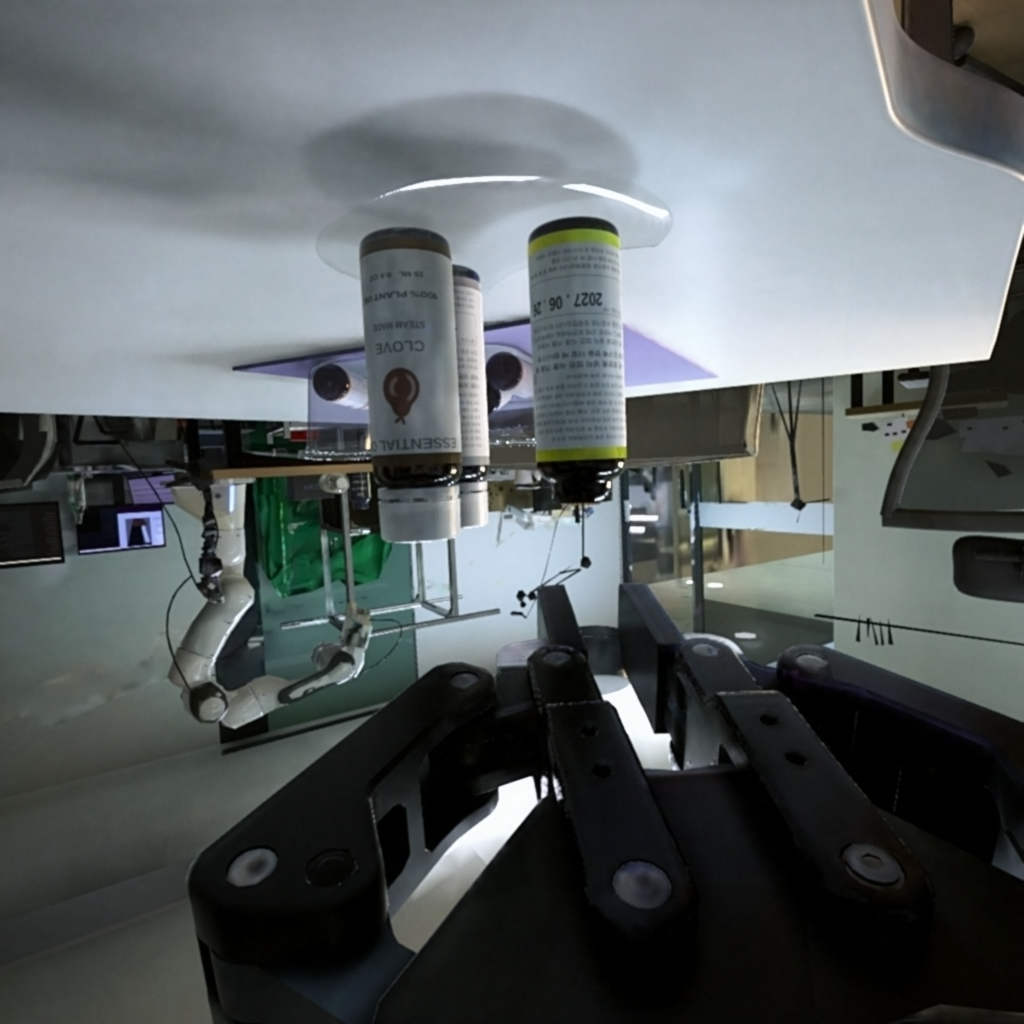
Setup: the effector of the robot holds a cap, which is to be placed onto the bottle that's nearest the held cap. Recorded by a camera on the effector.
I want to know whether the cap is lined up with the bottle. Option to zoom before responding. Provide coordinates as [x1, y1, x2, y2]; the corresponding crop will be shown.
[440, 440, 700, 700]
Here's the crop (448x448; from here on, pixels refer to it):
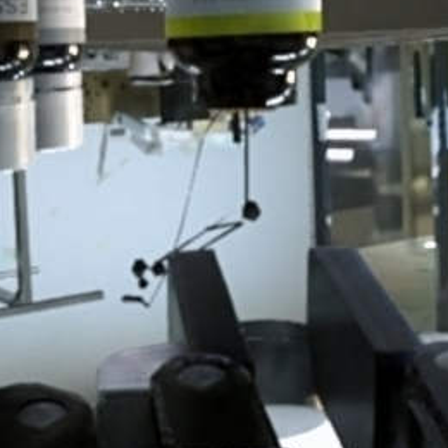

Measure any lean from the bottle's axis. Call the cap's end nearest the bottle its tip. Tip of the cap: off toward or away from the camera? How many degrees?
Away, 35°

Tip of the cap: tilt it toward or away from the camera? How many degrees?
Toward, 35°

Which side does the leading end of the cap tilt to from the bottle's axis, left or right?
left

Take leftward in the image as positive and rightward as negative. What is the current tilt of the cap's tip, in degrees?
4°

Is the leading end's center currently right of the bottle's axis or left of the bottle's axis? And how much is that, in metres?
0.0002 m left

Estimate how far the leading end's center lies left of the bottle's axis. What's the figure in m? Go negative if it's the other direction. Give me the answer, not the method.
+0.0002

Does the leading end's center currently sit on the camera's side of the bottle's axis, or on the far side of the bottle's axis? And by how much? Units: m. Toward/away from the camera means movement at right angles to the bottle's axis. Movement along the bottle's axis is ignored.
Hard to tell from this view: probably between 0.0080 m to the camera's side and 0.0100 m to the far side. A closer look or another angle would help.

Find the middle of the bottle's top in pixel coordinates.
(245, 105)

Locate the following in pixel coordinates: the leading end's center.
(253, 341)

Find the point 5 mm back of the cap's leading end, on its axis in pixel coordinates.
(256, 371)

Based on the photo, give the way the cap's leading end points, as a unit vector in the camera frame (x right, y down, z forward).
[-0.05, -0.86, 0.51]

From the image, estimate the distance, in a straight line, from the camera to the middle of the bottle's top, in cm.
16.9 cm

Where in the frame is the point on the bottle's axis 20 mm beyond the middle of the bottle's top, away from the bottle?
(250, 233)

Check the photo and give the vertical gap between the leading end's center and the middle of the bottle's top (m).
0.0393

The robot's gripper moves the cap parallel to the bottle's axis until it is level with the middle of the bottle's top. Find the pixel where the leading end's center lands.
(244, 102)

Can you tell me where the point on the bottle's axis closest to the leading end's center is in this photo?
(254, 353)
